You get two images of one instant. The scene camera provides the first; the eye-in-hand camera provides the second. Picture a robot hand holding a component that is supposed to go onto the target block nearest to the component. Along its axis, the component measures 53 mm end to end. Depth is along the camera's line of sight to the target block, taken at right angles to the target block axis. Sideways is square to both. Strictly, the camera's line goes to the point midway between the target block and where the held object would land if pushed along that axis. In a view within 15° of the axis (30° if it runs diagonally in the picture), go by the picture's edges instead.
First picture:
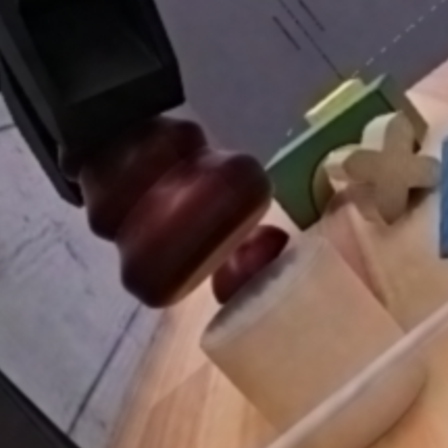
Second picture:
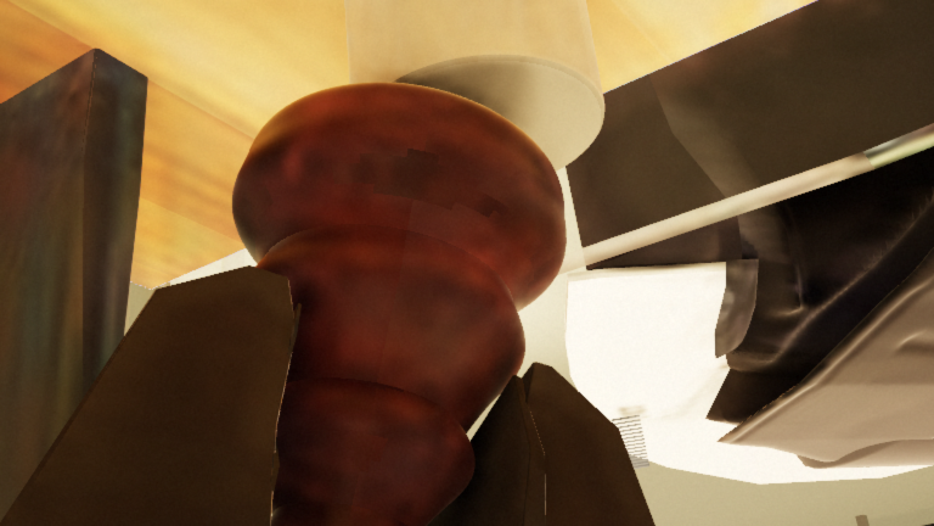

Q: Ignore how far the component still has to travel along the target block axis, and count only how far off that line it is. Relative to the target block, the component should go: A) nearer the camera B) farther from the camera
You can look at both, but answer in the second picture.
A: B
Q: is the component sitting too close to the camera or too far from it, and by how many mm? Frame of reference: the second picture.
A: too close to the camera, 6.7 mm
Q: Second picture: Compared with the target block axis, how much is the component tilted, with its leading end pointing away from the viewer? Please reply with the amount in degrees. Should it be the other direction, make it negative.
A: 7
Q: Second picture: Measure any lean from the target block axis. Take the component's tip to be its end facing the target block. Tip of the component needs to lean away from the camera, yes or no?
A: No
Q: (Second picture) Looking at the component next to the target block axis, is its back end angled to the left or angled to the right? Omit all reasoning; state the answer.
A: left
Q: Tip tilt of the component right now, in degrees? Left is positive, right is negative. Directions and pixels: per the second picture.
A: -12°
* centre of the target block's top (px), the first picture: (258, 288)
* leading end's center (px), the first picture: (221, 254)
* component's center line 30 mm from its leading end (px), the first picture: (109, 141)
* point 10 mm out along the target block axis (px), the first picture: (220, 244)
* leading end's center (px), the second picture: (410, 168)
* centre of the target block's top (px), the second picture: (480, 134)
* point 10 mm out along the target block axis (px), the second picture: (489, 213)
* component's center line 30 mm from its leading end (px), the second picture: (360, 436)
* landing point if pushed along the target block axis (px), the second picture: (405, 109)
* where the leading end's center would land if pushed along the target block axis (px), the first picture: (247, 284)
